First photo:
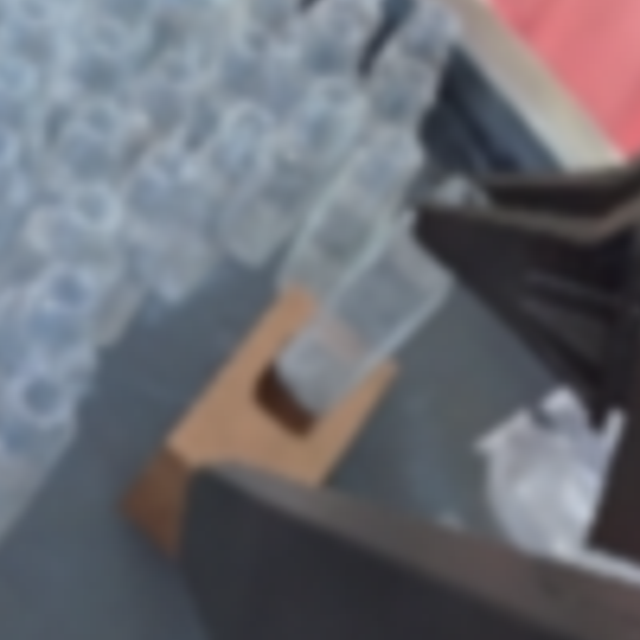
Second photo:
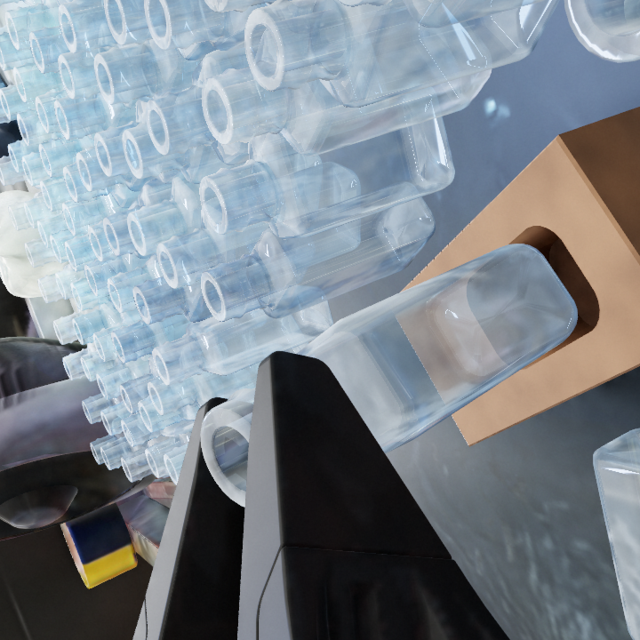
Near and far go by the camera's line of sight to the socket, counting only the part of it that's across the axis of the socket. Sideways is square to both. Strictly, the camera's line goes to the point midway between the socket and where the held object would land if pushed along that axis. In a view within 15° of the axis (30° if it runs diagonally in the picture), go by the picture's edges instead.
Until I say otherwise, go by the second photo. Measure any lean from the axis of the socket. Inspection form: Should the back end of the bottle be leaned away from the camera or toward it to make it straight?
The back end should be leaned 16° away from the camera.
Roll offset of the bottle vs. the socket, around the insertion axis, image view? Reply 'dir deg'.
cw 2
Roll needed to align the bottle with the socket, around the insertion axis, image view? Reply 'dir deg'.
ccw 2
